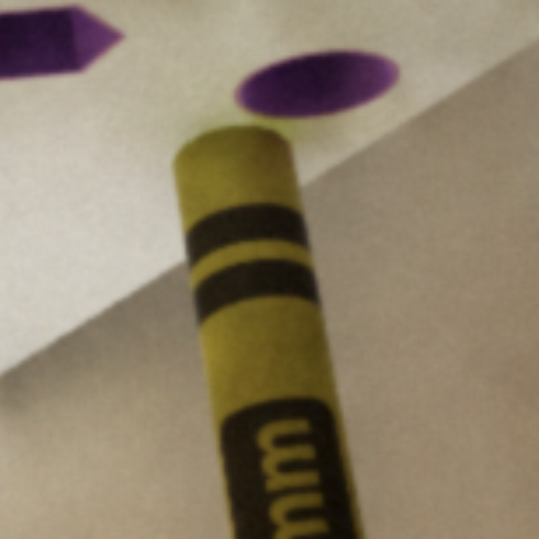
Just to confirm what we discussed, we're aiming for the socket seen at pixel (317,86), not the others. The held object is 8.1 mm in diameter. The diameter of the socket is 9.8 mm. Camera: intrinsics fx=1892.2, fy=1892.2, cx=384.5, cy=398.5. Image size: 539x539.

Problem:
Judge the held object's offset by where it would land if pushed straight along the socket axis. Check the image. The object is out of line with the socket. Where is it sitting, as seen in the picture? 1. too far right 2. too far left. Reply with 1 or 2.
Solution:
2

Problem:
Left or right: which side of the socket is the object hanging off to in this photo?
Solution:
left

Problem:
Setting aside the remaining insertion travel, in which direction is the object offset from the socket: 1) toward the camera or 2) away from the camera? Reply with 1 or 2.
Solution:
2

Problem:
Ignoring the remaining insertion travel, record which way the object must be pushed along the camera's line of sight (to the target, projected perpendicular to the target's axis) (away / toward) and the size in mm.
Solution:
Toward, 7.4 mm

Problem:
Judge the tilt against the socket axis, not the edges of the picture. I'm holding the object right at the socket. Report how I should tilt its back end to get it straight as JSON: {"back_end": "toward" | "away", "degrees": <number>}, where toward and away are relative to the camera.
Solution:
{"back_end": "away", "degrees": 10}
